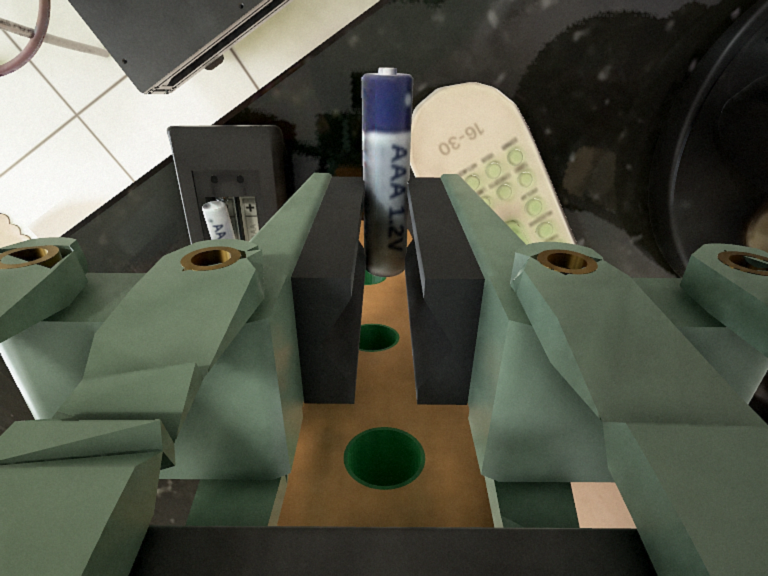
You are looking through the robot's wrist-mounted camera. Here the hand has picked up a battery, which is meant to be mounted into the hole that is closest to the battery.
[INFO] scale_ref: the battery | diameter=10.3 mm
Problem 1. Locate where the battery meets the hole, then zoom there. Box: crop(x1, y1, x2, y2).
crop(250, 140, 530, 420)
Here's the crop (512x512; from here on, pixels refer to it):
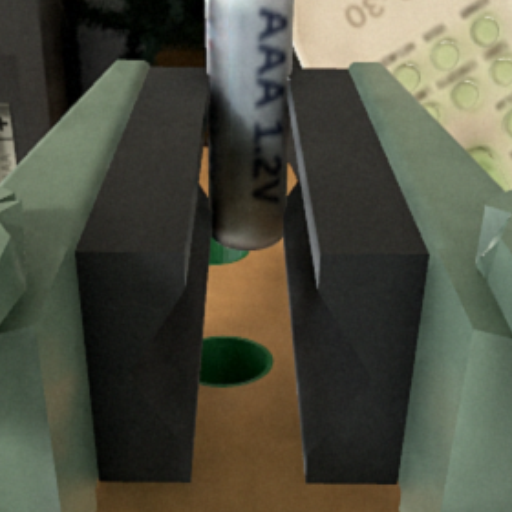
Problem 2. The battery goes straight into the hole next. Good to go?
No. Swing the battery's back end 5° to the far side, pivoting on its leading end. Shift the battery 3.3 mm left. Then slide it straight in.
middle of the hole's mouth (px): (223, 360)
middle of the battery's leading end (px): (247, 236)
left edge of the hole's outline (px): (177, 360)
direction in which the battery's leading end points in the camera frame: [-0.01, 0.87, 0.49]
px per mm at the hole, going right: 6.9
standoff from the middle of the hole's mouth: 19.1 mm
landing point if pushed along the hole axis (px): (245, 358)
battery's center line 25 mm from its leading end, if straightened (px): (249, 47)
